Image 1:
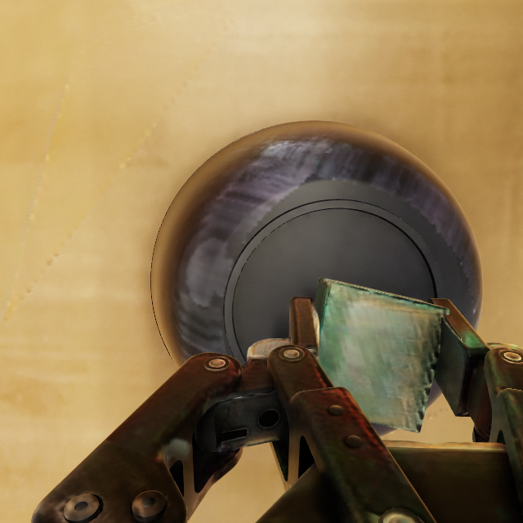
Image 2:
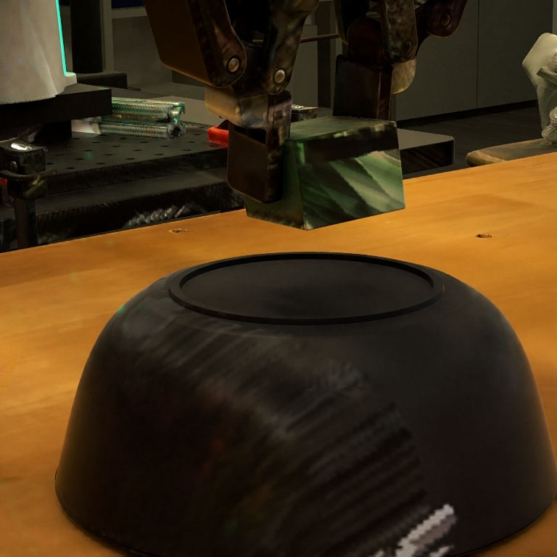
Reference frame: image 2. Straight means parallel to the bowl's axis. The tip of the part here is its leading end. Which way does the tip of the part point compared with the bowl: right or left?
Right
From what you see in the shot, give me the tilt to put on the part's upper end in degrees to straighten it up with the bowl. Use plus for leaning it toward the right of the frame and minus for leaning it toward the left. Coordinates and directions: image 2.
6°
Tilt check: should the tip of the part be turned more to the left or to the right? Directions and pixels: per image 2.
left
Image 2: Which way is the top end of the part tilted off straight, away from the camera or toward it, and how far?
Away from the camera, 2 degrees
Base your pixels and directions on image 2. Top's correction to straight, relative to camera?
2° toward the camera.
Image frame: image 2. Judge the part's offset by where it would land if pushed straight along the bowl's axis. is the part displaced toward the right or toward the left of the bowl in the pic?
toward the right
